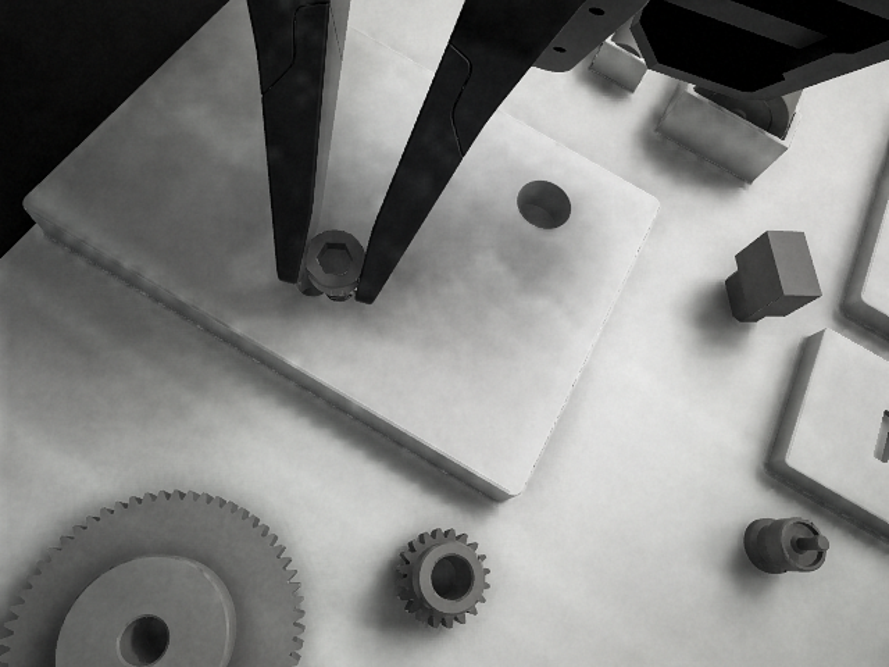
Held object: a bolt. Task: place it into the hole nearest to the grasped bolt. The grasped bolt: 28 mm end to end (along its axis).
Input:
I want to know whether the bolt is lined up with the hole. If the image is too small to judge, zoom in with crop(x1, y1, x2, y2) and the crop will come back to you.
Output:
crop(240, 170, 420, 350)
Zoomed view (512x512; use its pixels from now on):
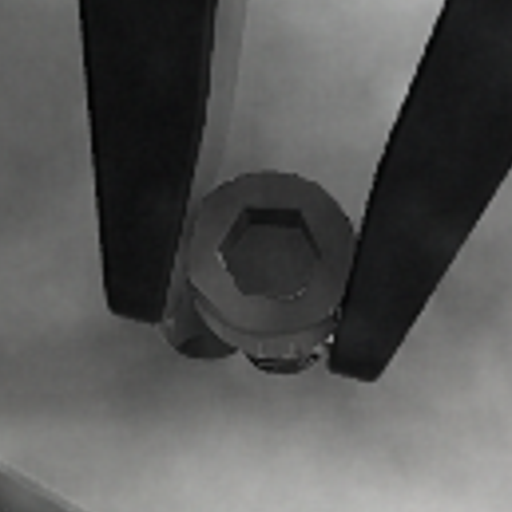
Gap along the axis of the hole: 9.4 mm
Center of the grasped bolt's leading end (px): (284, 331)
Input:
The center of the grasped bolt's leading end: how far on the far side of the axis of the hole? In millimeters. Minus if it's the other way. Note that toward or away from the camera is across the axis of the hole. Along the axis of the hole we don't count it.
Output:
-6.2
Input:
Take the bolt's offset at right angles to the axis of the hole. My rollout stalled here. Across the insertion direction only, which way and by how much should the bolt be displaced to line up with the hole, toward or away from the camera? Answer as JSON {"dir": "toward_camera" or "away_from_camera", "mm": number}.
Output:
{"dir": "away_from_camera", "mm": 6.2}
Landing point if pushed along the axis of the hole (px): (283, 373)
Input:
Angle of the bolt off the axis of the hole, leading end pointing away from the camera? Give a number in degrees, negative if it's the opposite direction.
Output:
13
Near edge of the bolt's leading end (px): (286, 377)
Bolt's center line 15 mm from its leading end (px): (277, 293)
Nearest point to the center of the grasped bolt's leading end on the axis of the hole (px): (203, 270)
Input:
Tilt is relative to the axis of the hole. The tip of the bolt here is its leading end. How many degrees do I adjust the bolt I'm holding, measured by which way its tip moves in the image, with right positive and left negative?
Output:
-3°
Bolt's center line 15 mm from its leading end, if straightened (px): (285, 255)
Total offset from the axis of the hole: 9.3 mm
